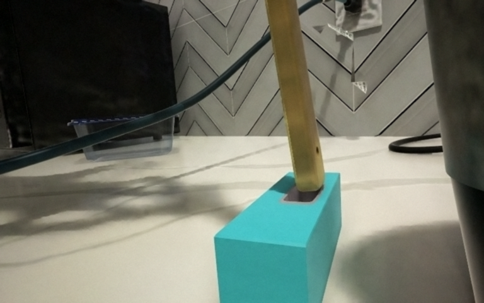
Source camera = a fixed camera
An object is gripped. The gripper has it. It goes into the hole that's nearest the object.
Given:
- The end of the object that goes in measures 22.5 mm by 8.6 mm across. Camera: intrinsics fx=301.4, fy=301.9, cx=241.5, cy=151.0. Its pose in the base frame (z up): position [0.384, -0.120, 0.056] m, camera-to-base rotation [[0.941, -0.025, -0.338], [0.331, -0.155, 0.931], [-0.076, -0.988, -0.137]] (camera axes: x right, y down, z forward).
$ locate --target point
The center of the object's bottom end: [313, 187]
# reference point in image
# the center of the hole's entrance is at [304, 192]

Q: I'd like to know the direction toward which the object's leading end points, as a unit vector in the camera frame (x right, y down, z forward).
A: [0.17, 0.98, 0.08]

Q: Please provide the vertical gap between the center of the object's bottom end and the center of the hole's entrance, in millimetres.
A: 1.3 mm

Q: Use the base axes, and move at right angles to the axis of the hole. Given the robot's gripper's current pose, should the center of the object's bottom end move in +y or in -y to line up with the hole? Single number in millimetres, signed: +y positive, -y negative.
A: -3.5

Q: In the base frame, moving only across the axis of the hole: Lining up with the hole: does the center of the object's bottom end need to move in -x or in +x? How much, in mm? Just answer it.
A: -x, 3.2 mm

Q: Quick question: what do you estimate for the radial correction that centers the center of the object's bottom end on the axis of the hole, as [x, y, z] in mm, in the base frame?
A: [-3.2, -3.5, 0.0]

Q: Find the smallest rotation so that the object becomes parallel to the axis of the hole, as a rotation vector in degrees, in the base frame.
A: [1, 6, 0]

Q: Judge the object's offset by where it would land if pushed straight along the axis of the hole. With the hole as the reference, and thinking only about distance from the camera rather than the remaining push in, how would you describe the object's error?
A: Further from the camera than the target

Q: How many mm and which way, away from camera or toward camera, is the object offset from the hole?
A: 3.0 mm away from the camera.

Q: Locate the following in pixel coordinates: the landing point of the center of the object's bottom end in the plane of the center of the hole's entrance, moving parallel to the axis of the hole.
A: [313, 189]

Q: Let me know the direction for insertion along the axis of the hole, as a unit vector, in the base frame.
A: [0.00, 0.00, -1.00]

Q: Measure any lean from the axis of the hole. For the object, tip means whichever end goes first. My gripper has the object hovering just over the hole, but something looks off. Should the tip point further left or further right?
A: Further left.

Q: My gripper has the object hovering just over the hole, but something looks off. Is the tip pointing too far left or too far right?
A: Too far right.

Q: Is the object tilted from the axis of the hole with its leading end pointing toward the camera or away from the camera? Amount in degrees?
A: toward, 2 deg

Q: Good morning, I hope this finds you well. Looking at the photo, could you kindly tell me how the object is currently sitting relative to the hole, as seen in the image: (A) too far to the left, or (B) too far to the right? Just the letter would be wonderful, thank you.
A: B

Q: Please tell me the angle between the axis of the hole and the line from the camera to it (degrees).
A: 74 deg

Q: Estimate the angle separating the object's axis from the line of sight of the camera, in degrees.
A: 77 deg

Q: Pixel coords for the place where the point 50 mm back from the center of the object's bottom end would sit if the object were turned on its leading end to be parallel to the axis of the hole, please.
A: [307, 62]
